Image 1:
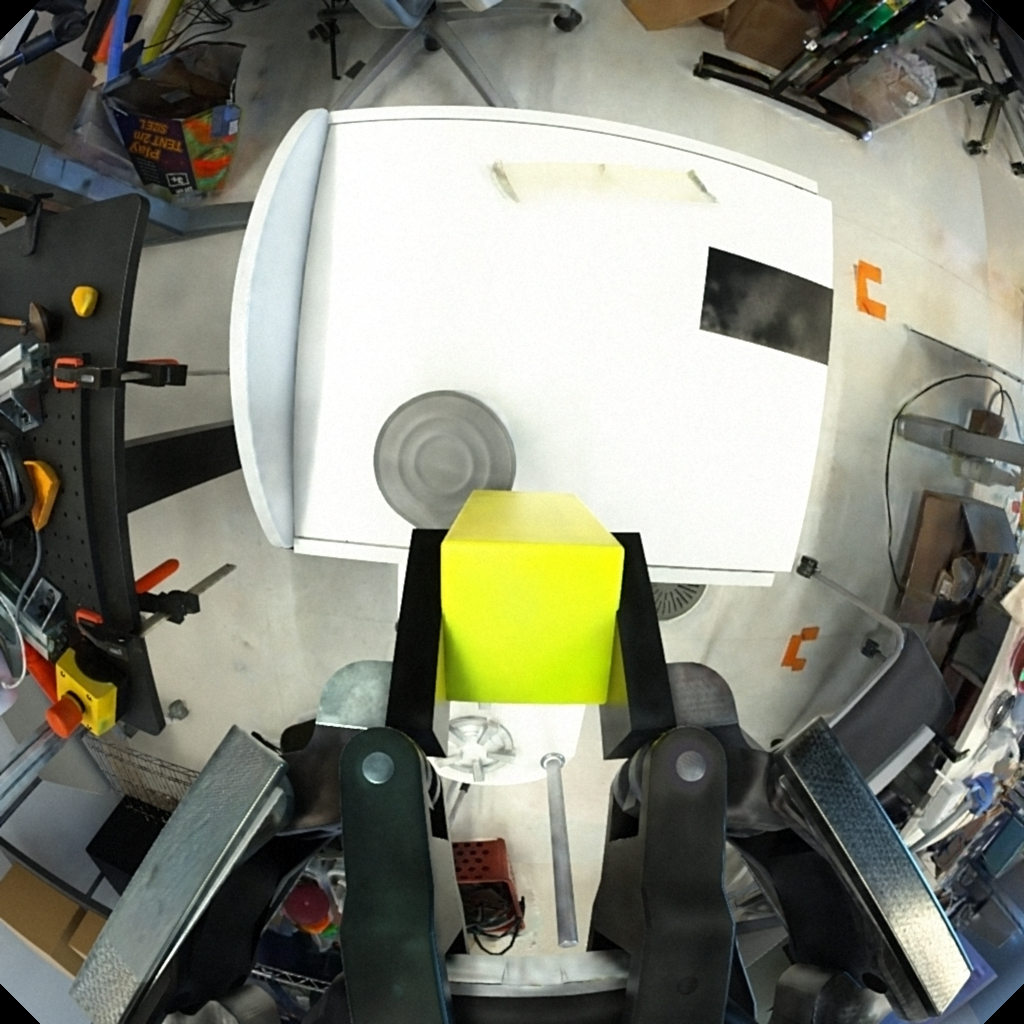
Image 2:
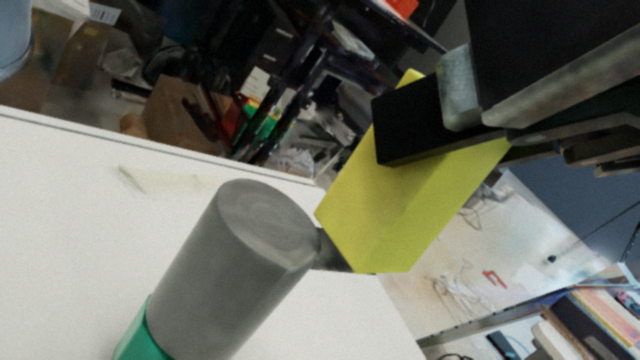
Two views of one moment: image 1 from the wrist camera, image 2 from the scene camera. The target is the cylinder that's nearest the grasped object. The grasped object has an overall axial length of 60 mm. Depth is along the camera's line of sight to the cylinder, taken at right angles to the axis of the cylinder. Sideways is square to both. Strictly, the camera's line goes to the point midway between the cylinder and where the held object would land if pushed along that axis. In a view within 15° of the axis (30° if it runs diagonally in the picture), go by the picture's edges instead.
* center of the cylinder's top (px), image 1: [441, 466]
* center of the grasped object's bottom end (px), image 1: [522, 542]
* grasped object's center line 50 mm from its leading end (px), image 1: [527, 608]
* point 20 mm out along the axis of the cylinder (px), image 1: [432, 479]
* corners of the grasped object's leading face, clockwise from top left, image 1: [472, 489], [576, 492], [569, 592], [470, 589]
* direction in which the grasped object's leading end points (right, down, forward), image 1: [0.00, -0.18, 0.98]
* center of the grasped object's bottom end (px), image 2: [360, 243]
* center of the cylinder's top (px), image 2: [271, 221]
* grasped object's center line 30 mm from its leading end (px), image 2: [407, 178]
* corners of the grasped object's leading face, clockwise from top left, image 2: [311, 213], [363, 218], [408, 273], [355, 275]
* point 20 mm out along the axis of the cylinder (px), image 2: [301, 181]
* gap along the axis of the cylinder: 0.011 m
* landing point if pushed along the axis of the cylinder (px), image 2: [341, 263]
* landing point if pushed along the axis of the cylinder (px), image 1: [520, 530]

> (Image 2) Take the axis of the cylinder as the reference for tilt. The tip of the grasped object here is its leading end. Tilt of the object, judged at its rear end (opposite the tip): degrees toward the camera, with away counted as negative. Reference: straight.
-2°

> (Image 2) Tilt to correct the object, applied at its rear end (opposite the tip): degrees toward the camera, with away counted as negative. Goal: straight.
2°

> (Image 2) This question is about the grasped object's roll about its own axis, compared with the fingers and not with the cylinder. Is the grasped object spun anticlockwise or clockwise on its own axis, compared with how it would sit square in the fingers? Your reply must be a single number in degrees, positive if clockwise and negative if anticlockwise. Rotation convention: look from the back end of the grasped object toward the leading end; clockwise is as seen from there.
1

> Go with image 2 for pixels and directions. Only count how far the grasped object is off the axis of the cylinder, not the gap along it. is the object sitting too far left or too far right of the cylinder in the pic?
too far right

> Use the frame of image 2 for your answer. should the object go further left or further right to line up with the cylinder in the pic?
further left

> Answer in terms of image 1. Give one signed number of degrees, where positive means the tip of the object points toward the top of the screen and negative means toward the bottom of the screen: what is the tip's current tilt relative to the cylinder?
-5

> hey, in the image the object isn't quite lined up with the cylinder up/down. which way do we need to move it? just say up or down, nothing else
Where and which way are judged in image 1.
up

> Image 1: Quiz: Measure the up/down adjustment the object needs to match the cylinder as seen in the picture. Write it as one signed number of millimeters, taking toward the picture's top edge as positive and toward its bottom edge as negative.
+20 mm
